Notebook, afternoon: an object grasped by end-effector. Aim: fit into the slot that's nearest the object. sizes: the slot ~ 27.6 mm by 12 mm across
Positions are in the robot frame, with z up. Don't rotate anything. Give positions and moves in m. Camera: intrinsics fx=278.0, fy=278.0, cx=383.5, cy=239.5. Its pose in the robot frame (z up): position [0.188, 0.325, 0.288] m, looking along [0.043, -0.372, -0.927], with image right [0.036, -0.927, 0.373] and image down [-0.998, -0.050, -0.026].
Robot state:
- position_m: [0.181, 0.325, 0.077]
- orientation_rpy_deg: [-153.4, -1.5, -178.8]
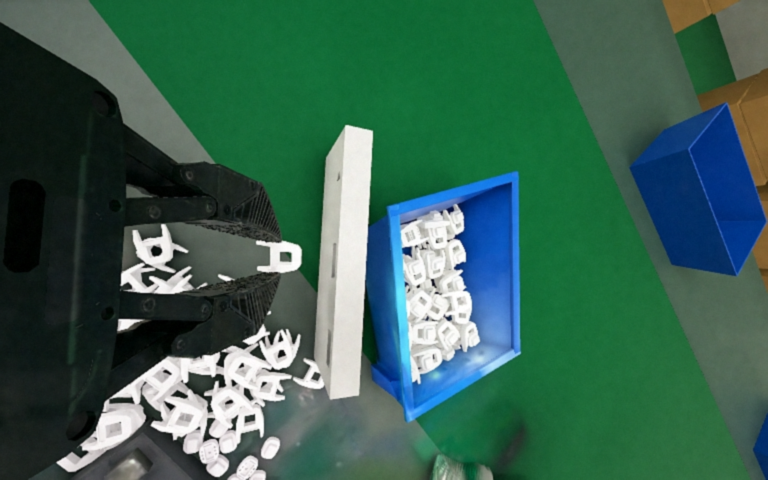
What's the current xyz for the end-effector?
[0.181, 0.325, 0.077]
